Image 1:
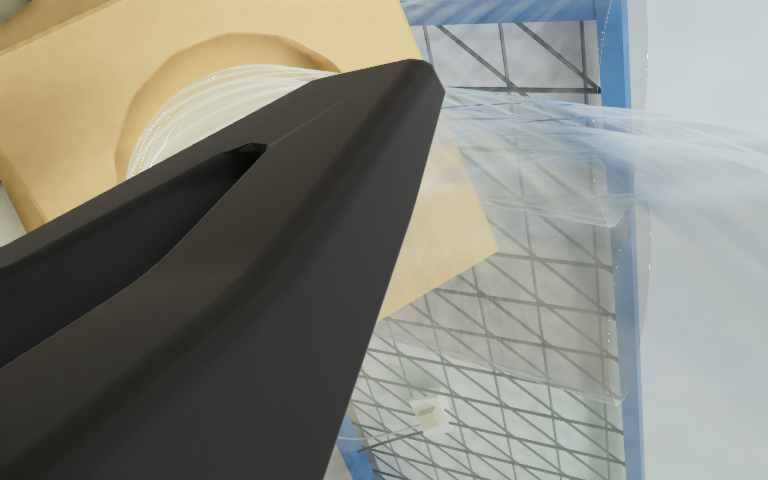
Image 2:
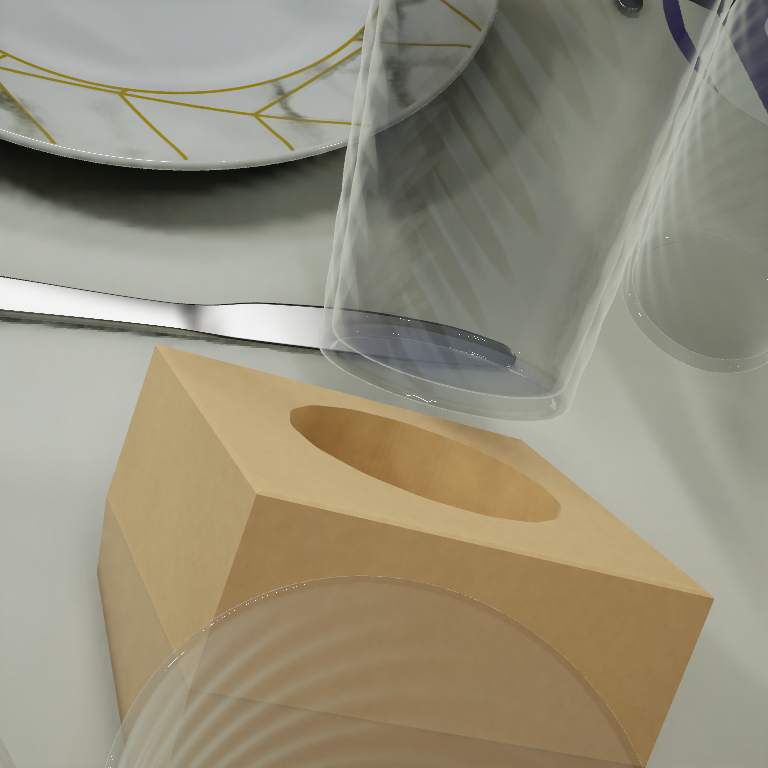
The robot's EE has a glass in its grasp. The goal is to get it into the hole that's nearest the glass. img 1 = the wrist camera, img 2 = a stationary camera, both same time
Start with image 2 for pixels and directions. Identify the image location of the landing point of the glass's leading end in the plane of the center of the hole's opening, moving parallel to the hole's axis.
(414,454)

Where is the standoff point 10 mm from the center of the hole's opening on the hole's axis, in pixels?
(441,419)

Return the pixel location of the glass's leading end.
(442,376)

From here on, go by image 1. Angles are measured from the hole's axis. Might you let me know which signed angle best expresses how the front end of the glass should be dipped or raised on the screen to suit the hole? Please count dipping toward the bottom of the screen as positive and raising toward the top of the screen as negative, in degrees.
+5°

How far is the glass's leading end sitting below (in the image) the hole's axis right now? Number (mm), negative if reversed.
3

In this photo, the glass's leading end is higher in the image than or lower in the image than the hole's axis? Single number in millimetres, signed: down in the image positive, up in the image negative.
3

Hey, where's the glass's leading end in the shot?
(259,195)

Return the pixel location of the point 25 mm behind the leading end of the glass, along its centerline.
(293,231)

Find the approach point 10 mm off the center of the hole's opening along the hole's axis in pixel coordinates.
(261,175)

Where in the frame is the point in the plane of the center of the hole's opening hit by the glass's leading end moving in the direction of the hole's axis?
(245,179)

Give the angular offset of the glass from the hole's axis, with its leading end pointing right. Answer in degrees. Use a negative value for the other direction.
-4

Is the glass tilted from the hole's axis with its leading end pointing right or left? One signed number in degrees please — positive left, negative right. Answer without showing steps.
4

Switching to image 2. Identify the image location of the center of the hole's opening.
(425,460)

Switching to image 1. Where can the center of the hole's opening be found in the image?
(253,168)

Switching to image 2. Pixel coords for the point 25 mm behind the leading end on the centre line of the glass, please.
(472,267)
